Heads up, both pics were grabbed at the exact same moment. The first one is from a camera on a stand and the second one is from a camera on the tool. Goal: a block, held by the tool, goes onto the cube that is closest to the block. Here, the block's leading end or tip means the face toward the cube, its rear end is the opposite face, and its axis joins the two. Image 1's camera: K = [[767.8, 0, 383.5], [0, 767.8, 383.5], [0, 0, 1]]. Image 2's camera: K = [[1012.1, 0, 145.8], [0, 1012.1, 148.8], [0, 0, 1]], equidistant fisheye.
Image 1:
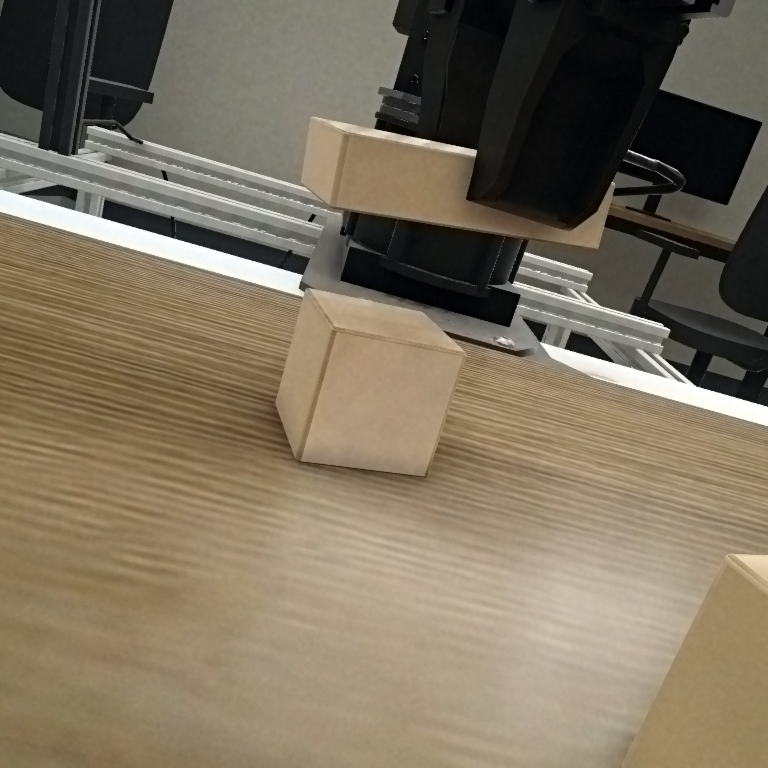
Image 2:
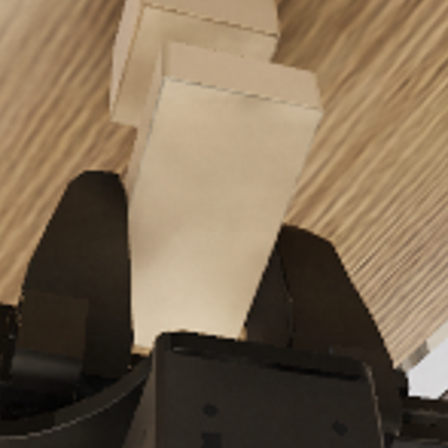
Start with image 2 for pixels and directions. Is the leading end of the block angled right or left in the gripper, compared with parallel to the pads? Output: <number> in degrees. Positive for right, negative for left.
0.2
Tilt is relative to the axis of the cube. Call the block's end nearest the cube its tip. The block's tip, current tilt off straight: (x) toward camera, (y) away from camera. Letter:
y
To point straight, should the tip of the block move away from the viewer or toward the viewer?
toward
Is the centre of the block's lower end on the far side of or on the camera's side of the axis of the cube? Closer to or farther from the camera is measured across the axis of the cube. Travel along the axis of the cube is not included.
Far side
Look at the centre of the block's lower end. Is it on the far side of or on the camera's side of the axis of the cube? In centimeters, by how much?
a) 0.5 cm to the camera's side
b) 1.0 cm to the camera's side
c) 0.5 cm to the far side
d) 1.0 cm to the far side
d
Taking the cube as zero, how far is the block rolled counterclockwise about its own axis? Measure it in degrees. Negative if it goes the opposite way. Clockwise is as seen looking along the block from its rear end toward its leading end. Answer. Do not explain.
1.0
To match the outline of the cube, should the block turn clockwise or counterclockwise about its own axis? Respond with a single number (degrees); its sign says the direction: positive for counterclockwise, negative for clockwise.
-1.0
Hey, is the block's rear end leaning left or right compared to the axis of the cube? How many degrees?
Right, 1.5°
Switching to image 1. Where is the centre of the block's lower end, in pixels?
(449, 217)
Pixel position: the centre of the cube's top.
(383, 318)
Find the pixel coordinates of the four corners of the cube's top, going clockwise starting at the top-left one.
(303, 285), (424, 311), (470, 354), (331, 327)
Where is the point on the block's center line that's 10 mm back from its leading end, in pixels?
(459, 170)
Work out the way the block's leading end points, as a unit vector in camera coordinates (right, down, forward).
[-0.20, 0.92, 0.34]
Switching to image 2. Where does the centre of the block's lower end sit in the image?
(197, 191)
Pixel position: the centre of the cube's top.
(193, 80)
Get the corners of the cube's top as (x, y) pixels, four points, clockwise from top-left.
(142, 1), (284, 35), (239, 152), (107, 123)
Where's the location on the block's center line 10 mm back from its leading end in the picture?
(199, 222)
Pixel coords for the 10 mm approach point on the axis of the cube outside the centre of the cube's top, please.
(193, 108)
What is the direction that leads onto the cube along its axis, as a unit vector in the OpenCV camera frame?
[0.03, -0.60, 0.80]
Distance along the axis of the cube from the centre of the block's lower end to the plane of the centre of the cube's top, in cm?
2.4 cm
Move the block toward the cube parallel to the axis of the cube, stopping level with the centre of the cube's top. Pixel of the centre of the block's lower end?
(196, 118)
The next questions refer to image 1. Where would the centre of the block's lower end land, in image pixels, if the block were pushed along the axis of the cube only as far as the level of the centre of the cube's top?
(416, 321)
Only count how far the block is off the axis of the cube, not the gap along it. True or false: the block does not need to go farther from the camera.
True
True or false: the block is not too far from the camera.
False
